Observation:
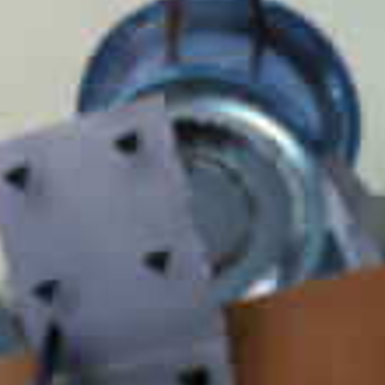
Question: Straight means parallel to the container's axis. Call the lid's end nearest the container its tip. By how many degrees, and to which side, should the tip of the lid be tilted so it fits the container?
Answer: 7° to the right

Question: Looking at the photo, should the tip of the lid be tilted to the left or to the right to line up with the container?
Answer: To the right.

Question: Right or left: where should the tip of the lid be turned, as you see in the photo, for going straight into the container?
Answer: right

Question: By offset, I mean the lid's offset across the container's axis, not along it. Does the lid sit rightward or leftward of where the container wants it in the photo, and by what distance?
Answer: Leftward, 2.0 mm

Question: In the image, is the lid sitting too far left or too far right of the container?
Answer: Left

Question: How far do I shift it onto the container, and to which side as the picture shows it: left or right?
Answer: 2.0 mm to the right

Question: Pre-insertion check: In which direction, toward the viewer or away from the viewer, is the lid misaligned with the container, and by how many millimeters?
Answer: Away from the viewer, 4.4 mm

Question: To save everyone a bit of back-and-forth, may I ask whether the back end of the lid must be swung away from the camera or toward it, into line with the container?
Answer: Away
